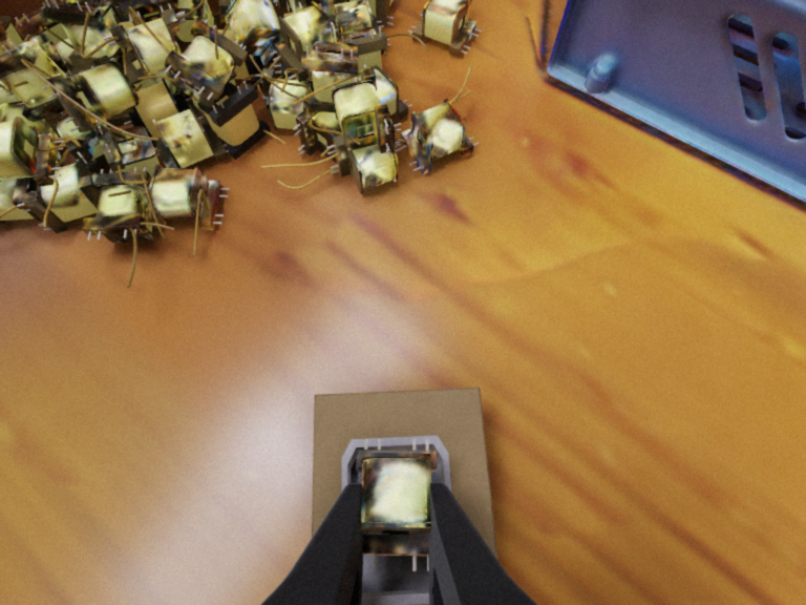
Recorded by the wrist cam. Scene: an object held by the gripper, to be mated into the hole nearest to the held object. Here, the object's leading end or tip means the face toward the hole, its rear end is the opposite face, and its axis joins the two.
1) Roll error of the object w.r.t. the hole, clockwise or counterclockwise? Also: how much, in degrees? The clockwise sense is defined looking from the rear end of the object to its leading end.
Clockwise, 3°
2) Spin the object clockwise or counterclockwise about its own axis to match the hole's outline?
Counterclockwise
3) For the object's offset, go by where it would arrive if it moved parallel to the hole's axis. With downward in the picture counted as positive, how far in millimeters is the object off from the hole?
-2.4 mm
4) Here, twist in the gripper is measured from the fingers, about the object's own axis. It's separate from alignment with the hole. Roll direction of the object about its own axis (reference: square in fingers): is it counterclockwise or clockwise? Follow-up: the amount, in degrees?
Clockwise, 1°
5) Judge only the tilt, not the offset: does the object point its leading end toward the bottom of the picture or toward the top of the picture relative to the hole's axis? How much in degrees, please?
Down, 7°
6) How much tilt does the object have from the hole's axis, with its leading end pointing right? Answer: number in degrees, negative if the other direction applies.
0
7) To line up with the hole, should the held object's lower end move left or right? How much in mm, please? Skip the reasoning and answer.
Right, 0.3 mm
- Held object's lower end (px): (396, 502)
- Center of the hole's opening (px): (397, 516)
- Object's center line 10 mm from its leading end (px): (396, 493)
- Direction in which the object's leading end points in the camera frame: [-0.01, 0.51, 0.86]
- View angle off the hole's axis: 2°
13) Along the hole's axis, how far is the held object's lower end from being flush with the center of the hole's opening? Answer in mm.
Hard to tell when looking along the axis: about 3 to 17 mm. A side view would help.
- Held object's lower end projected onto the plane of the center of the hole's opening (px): (396, 504)
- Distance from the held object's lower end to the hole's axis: 2.4 mm
